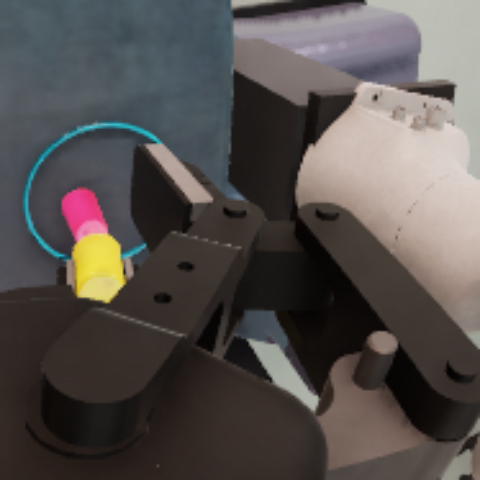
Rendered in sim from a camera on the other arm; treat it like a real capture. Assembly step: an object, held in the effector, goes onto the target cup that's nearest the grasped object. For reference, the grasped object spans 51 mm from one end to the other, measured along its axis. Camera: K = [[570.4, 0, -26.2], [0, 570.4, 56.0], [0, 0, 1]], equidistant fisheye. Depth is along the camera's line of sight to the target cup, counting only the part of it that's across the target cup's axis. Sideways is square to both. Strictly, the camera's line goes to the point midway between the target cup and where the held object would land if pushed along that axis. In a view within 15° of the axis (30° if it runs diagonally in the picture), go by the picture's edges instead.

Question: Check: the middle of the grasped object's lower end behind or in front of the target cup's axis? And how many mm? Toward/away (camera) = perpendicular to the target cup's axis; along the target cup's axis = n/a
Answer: Can't tell exactly from this view: probably between 6 mm in front and 5 mm behind. I'd look again from closer, or from another side.
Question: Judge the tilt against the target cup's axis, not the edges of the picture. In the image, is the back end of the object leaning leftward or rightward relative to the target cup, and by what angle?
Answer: Leftward, 8°
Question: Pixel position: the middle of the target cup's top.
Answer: (91, 234)
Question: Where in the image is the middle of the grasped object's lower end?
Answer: (96, 253)
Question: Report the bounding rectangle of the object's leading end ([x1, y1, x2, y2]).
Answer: [72, 233, 120, 273]
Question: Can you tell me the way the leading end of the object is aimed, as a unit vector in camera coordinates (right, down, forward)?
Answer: [0.13, -0.22, 0.97]
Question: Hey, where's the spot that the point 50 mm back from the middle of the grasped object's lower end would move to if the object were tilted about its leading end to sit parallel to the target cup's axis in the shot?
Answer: (111, 290)
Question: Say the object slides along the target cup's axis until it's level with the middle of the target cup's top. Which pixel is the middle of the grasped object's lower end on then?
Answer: (88, 232)
